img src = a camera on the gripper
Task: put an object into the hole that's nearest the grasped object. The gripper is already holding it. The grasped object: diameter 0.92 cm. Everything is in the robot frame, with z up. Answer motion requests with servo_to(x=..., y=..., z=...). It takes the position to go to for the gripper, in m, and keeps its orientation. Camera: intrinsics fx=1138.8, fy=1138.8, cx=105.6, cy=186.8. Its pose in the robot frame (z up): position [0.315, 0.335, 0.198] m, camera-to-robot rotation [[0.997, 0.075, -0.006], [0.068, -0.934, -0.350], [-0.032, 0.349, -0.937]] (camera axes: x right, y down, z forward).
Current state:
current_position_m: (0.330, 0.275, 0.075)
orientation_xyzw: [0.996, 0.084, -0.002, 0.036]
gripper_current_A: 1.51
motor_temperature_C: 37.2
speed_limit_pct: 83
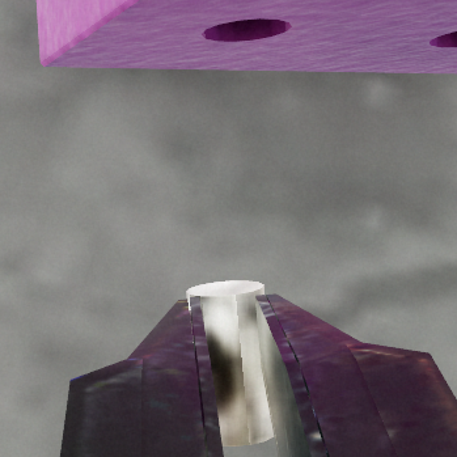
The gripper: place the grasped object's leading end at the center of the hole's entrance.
servo_to(x=0.330, y=0.304, z=0.068)
